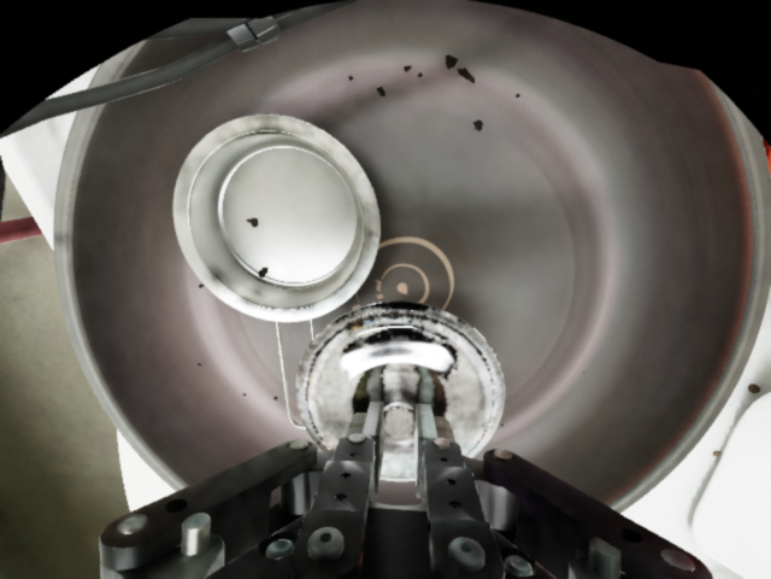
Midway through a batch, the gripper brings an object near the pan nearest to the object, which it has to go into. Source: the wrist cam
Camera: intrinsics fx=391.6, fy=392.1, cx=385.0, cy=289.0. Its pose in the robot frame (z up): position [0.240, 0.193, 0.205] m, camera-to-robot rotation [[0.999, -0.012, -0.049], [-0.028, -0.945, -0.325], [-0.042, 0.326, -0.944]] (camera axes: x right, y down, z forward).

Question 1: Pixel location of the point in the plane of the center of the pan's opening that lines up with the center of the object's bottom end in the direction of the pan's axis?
[399, 393]

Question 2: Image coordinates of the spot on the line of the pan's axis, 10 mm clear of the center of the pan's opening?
[400, 341]

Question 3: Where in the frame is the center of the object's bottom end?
[399, 397]

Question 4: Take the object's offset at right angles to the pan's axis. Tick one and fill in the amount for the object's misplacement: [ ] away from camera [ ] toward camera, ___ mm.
Away from camera, 32.5 mm

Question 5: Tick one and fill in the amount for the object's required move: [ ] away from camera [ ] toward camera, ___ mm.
Toward camera, 32.5 mm

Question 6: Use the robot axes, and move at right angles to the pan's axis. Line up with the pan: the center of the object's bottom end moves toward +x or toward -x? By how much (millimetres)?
1.0 mm +x

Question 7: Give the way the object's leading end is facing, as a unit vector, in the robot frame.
[0.00, 0.00, -1.00]

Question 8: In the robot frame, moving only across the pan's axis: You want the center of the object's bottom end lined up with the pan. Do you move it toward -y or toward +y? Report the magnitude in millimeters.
32.5 mm +y

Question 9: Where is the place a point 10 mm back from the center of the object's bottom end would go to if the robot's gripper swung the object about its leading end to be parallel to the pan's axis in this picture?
[398, 411]

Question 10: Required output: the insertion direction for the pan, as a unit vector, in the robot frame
[0.00, 0.00, -1.00]

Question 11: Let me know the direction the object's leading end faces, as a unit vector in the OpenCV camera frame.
[0.04, -0.33, 0.94]

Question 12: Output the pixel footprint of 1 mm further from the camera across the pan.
2.0

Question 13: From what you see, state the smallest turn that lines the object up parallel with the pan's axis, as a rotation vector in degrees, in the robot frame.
[0, 0, 0]

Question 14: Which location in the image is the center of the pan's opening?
[400, 331]

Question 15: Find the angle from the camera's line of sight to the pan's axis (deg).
25

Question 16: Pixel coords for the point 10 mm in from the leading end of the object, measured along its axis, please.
[398, 411]
